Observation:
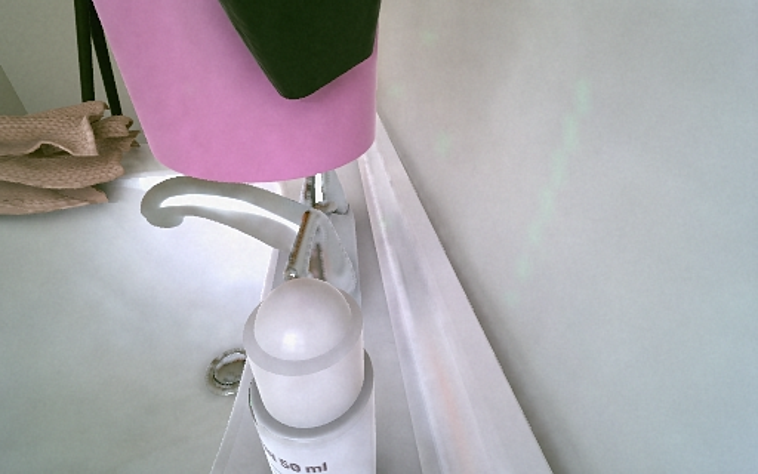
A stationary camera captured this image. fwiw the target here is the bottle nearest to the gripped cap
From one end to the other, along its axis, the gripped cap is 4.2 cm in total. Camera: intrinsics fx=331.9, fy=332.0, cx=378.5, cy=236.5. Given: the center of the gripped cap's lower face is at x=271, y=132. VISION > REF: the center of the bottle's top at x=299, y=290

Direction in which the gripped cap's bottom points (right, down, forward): [-0.04, 0.78, 0.62]
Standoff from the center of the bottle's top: 38 mm
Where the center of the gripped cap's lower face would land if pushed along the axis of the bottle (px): x=298, y=290

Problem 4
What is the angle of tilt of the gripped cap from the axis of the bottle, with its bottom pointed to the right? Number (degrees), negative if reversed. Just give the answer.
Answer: 0

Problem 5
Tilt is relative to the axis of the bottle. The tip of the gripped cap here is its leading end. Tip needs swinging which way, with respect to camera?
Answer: Toward the camera.
